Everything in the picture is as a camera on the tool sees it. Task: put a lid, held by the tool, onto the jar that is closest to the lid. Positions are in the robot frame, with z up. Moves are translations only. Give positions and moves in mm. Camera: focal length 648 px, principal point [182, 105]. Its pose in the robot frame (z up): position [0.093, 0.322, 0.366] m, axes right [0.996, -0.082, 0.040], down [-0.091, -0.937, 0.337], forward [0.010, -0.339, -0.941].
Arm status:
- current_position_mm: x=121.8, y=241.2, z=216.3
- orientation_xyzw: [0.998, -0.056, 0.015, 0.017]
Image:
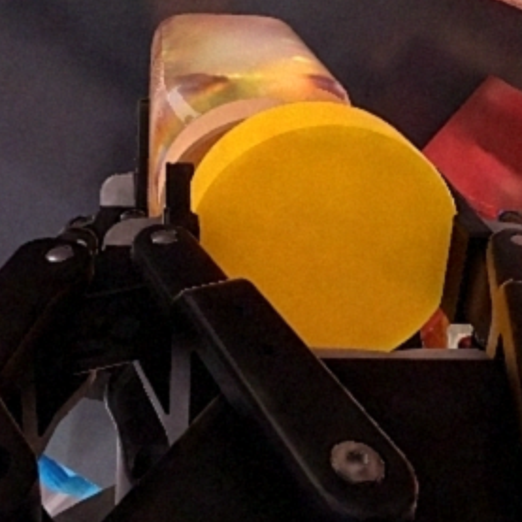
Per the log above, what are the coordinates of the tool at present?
x=121.8, y=241.2, z=216.3
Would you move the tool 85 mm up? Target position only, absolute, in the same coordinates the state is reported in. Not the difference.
x=121.8, y=241.2, z=301.3
